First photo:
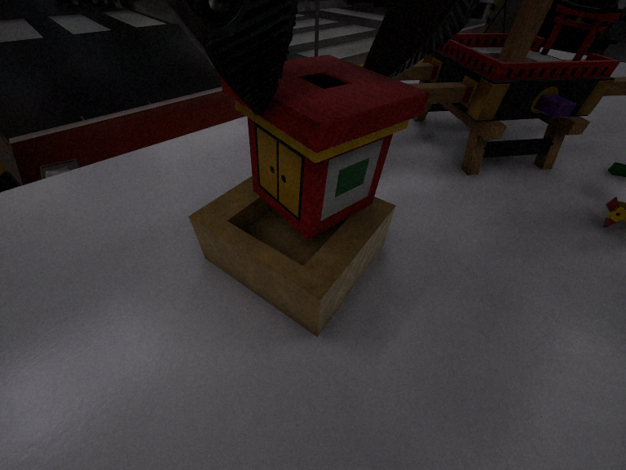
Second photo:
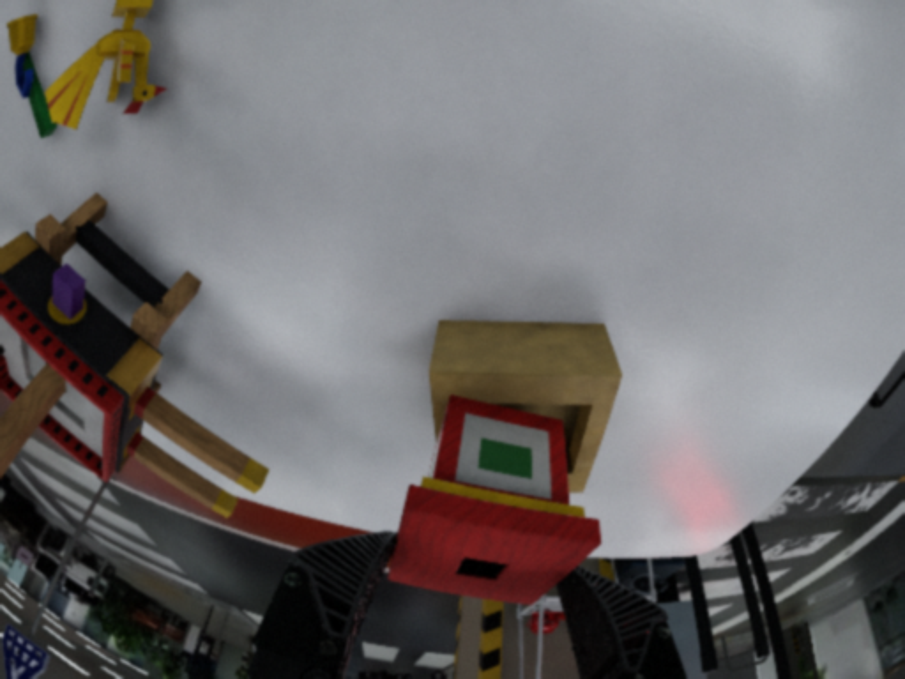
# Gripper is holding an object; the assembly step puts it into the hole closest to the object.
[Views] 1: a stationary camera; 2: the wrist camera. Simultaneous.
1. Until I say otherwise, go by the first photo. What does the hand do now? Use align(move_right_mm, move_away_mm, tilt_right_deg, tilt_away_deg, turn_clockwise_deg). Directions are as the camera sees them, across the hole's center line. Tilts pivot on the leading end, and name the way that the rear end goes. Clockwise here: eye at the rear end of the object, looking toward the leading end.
align(-11.7, -13.7, -3, -1, -14)
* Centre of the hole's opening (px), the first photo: [293, 214]
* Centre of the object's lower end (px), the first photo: [312, 197]
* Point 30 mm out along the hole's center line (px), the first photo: [292, 172]
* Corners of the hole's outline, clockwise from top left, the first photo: [226, 220], [287, 177], [357, 208], [303, 266]
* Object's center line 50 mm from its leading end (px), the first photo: [321, 118]
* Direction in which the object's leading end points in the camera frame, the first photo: [-0.08, 0.70, 0.71]
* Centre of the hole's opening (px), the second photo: [528, 442]
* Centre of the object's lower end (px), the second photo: [492, 444]
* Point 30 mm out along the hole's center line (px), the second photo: [530, 492]
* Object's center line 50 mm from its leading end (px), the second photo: [484, 531]
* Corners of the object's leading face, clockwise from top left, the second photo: [450, 393], [563, 419], [526, 483], [430, 463]
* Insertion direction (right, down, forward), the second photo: [0.08, -0.60, 0.80]
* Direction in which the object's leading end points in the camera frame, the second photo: [0.13, -0.56, 0.82]
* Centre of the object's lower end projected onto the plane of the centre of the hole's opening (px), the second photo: [492, 440]
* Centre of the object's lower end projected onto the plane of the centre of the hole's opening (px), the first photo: [312, 200]
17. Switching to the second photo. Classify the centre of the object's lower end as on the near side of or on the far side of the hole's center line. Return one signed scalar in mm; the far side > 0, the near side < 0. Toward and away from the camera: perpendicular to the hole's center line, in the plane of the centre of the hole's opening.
-2.4
